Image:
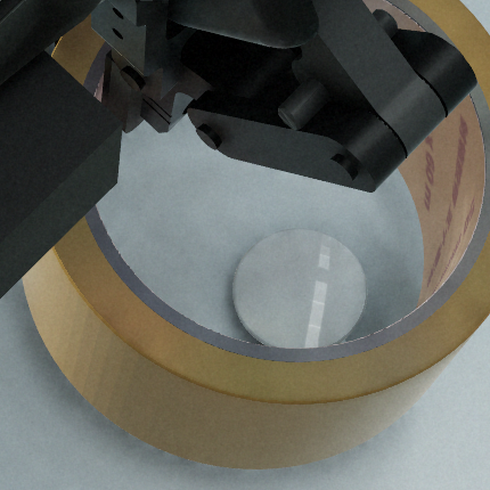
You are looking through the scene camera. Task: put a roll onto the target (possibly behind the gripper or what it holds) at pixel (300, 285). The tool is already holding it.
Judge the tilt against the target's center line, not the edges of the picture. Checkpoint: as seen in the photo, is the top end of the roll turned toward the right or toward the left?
right
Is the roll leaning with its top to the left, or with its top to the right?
Top to the right
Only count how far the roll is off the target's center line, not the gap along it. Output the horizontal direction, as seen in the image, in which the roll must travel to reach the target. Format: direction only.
right
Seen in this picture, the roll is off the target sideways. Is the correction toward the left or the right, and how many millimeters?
Toward the right, 11.5 mm
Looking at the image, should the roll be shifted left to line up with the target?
No
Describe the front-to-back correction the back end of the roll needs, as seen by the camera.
Leaning away from the camera
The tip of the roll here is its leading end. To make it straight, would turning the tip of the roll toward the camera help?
Yes
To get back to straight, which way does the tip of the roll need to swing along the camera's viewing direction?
Toward the camera
